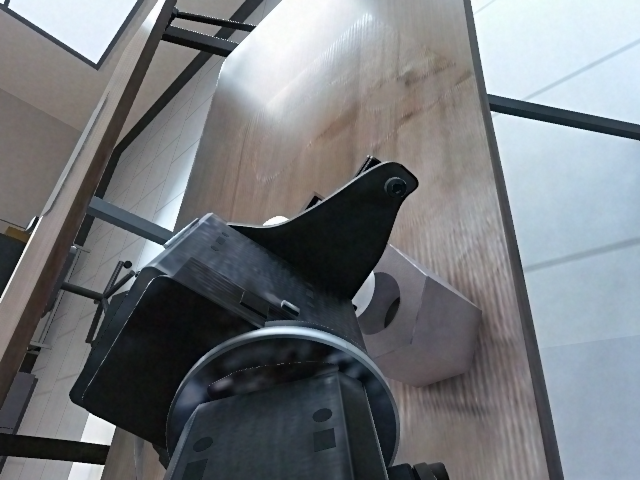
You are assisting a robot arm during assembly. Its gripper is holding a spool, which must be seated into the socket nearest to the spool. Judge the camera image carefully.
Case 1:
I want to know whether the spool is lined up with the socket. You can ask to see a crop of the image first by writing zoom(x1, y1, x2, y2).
zoom(300, 230, 450, 380)
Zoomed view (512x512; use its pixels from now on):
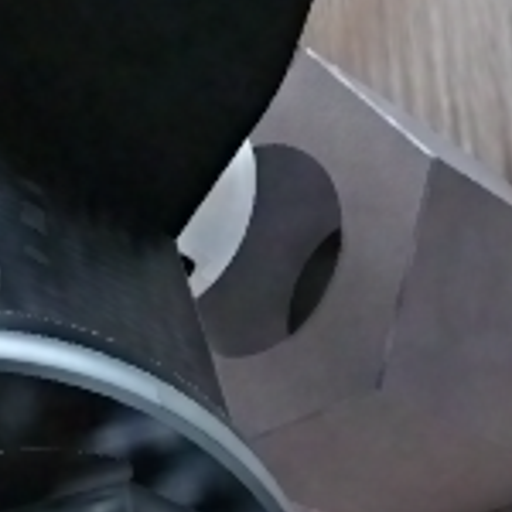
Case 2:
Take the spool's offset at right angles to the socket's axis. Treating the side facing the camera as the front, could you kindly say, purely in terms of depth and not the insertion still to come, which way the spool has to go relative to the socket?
Toward the front
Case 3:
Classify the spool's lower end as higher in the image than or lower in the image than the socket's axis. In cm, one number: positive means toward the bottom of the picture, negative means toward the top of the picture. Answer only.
-0.01
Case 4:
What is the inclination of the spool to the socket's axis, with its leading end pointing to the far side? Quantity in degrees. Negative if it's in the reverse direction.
0
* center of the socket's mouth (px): x=249, y=247
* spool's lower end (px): x=169, y=206
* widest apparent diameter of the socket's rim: 223 px
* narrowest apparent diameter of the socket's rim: 164 px
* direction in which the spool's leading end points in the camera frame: [0.71, 0.39, 0.59]
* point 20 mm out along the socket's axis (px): x=154, y=200
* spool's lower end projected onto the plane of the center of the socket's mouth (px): x=239, y=241
